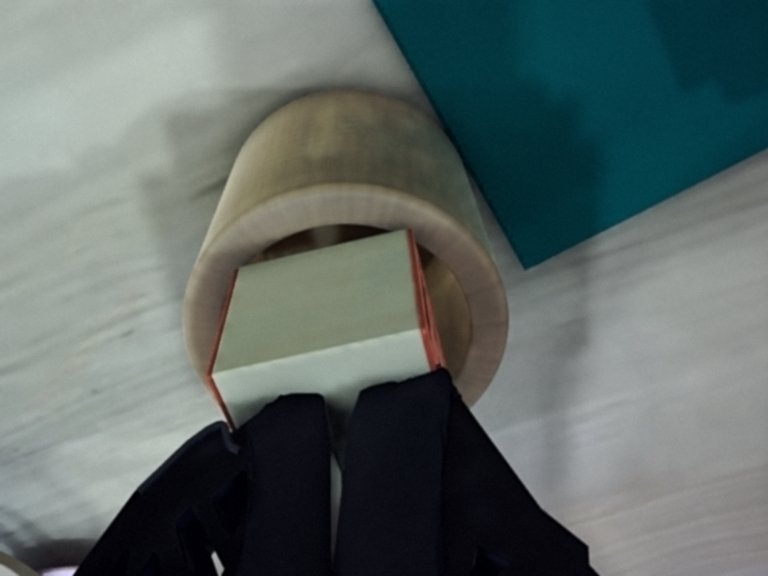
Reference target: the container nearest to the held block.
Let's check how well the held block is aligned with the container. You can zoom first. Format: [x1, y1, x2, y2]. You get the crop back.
[140, 90, 610, 560]
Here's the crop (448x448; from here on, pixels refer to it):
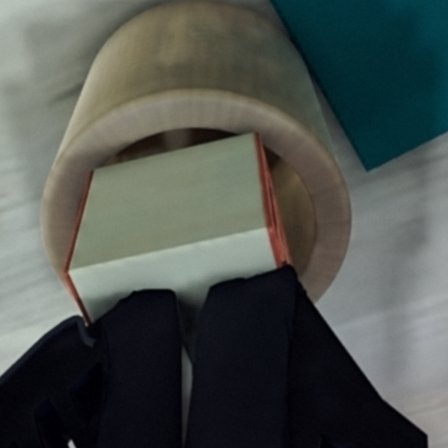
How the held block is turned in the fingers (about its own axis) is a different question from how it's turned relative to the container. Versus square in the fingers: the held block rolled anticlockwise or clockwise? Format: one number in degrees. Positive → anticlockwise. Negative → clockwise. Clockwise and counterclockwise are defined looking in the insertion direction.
8
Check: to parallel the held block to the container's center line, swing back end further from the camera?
No
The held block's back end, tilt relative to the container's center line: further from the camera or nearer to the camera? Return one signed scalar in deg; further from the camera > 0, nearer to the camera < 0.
2
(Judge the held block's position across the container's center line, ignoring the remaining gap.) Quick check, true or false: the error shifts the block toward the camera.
True
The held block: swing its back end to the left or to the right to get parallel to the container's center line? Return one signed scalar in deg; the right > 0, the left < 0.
0
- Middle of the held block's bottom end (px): [195, 217]
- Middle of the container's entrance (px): [197, 236]
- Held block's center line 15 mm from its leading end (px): [194, 268]
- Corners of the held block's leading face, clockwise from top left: [90, 169], [258, 130], [291, 261], [140, 293]
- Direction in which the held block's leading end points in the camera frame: [-0.03, -0.53, 0.85]
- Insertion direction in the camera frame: [-0.03, -0.50, 0.86]
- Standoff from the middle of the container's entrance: 1 mm
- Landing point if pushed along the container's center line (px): [195, 214]
